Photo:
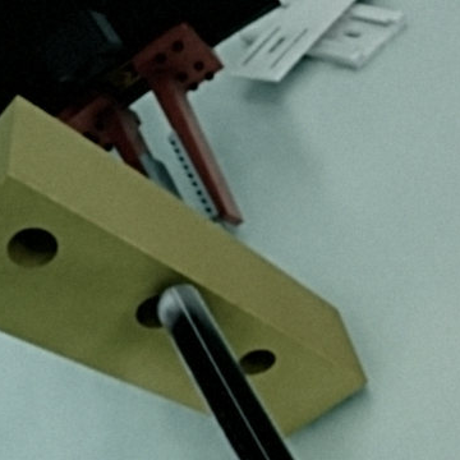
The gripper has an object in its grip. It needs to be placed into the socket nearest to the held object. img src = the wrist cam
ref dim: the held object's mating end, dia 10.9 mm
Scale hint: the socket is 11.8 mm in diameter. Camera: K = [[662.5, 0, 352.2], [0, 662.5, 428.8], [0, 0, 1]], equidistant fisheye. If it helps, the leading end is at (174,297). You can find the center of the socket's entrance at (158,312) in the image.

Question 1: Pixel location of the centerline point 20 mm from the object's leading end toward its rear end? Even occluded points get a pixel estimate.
(207,357)
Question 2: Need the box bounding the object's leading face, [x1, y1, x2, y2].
[154, 281, 194, 313]
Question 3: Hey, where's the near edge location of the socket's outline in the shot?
(154,296)
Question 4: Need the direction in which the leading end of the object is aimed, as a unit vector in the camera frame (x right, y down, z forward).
[-0.51, -0.78, 0.35]
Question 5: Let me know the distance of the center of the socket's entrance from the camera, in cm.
17.3 cm
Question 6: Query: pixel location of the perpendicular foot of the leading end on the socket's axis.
(160,322)
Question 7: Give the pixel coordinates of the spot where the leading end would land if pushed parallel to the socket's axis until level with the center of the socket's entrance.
(172,287)
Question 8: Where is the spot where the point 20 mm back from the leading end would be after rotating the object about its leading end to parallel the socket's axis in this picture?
(187,359)
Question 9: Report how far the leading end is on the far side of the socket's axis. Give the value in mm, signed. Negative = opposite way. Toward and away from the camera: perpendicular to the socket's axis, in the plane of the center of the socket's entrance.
-8
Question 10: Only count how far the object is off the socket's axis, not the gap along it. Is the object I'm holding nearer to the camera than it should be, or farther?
It's nearer than it should be.
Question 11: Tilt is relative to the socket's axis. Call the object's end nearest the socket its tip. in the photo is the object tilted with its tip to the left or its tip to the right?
left
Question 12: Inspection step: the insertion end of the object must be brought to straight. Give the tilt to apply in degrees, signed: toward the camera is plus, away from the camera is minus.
-4°
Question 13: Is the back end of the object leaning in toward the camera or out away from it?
away
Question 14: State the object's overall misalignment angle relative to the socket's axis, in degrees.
14
